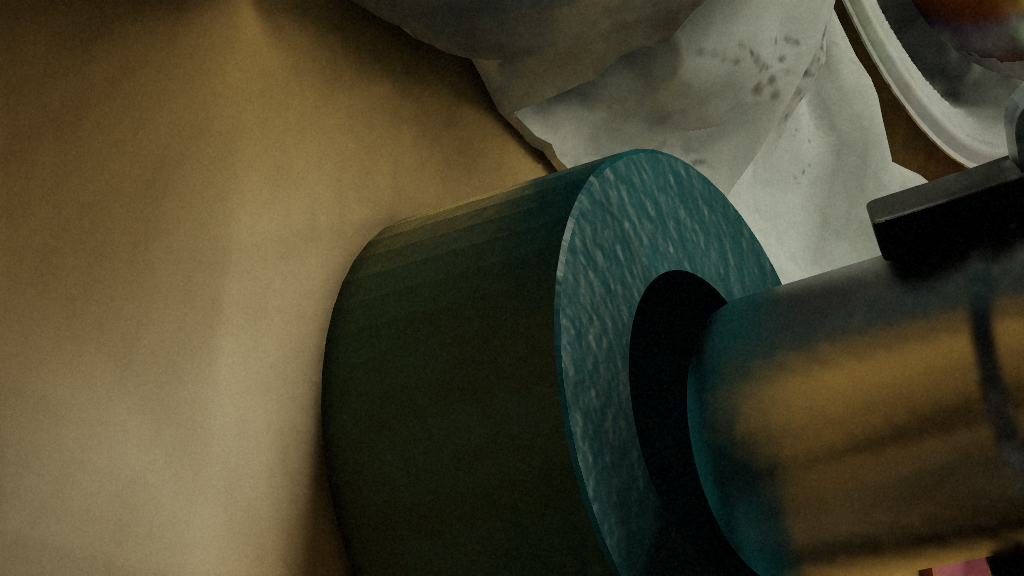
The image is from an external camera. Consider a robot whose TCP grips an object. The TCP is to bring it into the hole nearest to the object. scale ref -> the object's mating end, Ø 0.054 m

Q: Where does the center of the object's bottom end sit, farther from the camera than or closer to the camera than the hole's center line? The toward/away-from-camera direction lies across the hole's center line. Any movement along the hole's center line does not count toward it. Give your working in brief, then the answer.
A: Leading end at (750, 449), hole at (709, 420)
Gap along the axis ≈ 2.3 mm
Pushed straight in, it lands at (739, 452)
Its miss has a component of 21.1 px farther from the camera
Scale that way ≈ 2.53 px/mm
Offset = 21.1 / 2.53 = 8.3 mm
=> farther
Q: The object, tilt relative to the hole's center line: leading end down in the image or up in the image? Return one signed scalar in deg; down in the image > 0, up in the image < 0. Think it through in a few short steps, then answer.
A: Leading end at (750, 449)
50 mm back along its center line: (1010, 385)
If it were straight, that would be at (1010, 389)
The difference has a component of 3.6 px up in the image
At about 5.94 px/mm, that's 3.6 / 5.94 = 0.6 mm
Its back end leans asin(0.6 / 50) = 1° that way, so its leading end points down in the image
=> 1
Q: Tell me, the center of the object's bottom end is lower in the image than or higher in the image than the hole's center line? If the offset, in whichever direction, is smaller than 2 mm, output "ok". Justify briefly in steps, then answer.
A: Leading end at (750, 449), hole at (709, 420)
Gap along the axis ≈ 2.3 mm
Pushed straight in, it lands at (739, 452)
Its miss has a component of 37.5 px down in the image
Scale that way ≈ 5.66 px/mm
Offset = 37.5 / 5.66 = 6.6 mm
=> lower
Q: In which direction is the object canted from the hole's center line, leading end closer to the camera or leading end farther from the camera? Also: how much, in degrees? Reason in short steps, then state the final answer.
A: If it were straight, the object would be seen about 64° from end-on
It's seen about 64° from end-on
Its back end leans 64 - 64 = 0°
=> 0°
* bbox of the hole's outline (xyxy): [628, 270, 784, 574]
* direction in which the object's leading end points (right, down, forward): [-0.83, 0.25, 0.49]
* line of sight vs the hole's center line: 63°
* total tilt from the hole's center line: 1°
